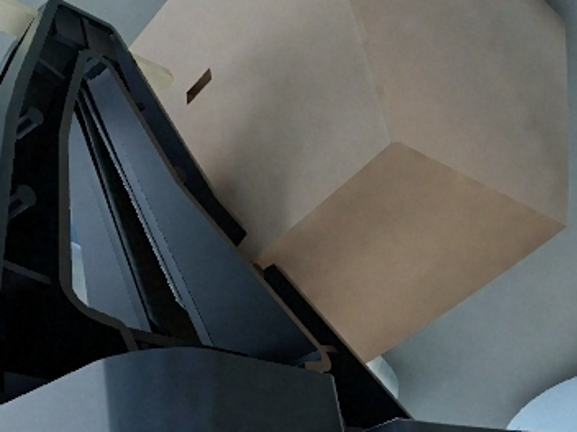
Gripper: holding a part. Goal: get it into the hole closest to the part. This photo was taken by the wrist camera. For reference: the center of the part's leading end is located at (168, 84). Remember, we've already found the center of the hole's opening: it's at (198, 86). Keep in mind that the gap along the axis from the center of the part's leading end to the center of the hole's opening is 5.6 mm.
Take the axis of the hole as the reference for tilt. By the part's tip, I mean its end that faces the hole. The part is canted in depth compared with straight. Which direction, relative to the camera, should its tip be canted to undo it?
Toward the camera

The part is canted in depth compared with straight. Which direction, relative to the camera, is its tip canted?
Away from the camera

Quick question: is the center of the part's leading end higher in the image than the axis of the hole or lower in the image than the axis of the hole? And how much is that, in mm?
lower, 2 mm

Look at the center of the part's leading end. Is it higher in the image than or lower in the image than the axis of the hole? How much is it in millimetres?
lower, 2 mm

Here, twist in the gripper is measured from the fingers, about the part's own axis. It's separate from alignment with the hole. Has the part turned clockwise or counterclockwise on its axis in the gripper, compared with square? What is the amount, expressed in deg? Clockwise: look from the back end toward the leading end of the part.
0 degrees

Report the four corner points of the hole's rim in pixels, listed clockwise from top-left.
(210, 66), (211, 79), (187, 105), (186, 92)

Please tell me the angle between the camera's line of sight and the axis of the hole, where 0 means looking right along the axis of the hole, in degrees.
65 degrees

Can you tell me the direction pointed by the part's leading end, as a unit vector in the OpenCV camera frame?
[0.75, 0.33, 0.57]

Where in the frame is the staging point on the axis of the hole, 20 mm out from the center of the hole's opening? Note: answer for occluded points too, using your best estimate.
(102, 42)

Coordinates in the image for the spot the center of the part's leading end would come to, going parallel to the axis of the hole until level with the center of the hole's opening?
(194, 96)

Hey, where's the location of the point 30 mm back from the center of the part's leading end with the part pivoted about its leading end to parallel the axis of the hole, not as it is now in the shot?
(16, 16)

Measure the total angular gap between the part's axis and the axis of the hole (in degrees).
15 degrees
